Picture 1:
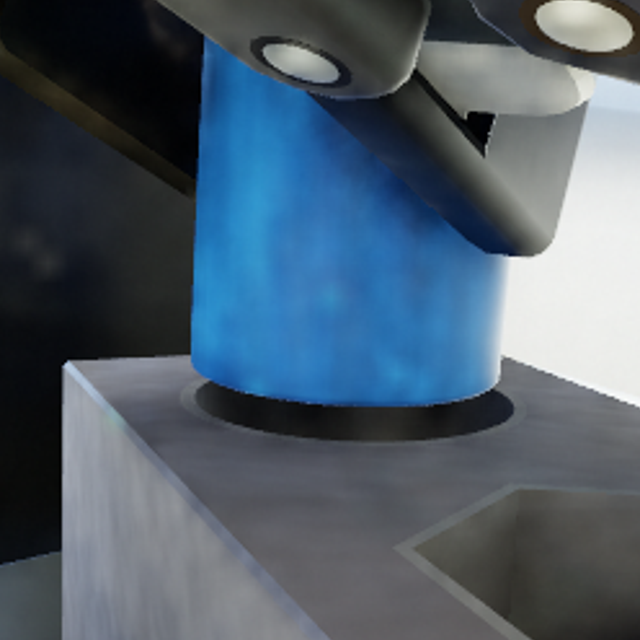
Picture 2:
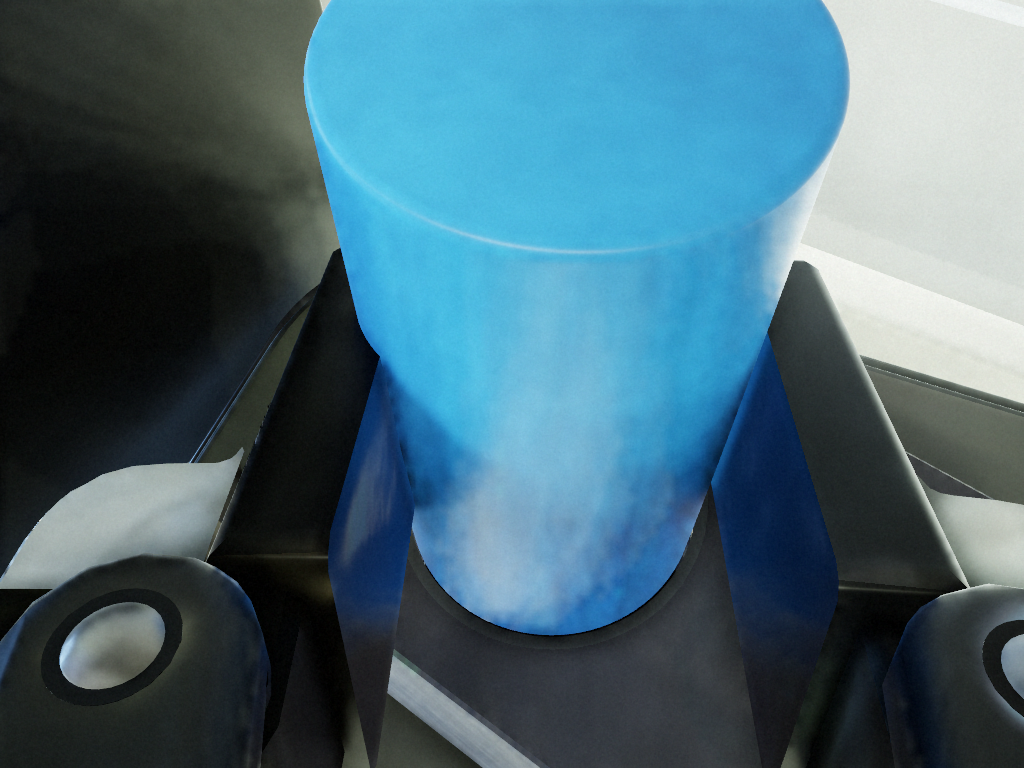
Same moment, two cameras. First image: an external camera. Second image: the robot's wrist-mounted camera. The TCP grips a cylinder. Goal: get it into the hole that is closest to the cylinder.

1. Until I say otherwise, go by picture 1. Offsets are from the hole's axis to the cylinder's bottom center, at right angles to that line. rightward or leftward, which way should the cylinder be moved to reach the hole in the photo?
rightward
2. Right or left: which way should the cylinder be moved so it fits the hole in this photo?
right
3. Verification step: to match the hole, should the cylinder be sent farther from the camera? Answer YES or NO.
YES
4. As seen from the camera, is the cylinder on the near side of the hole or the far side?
near
